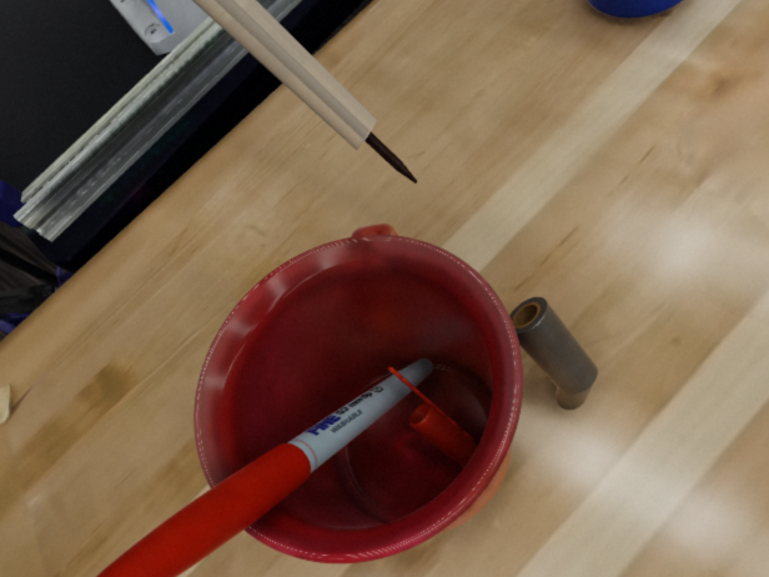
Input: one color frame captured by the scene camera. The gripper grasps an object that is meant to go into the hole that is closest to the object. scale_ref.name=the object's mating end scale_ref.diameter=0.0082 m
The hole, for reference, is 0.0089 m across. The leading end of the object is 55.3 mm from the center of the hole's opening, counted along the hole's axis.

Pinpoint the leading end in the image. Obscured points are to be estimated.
(416,182)
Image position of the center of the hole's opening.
(525,315)
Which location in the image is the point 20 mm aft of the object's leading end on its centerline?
(352,121)
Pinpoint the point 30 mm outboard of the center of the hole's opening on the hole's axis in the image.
(472,250)
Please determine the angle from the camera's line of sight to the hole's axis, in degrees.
57
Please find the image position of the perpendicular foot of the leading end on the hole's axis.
(415,181)
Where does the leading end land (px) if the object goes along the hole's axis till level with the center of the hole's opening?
(528,317)
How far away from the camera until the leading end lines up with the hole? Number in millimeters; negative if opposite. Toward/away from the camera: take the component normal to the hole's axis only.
2.0
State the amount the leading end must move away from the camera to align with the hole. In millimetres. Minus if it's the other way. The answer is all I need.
2.0
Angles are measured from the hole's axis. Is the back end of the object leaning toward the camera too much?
Yes
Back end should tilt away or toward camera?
away
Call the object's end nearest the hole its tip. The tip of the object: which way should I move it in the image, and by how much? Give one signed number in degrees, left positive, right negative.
7°
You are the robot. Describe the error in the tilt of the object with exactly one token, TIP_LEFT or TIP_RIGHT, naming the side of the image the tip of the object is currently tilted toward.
TIP_RIGHT
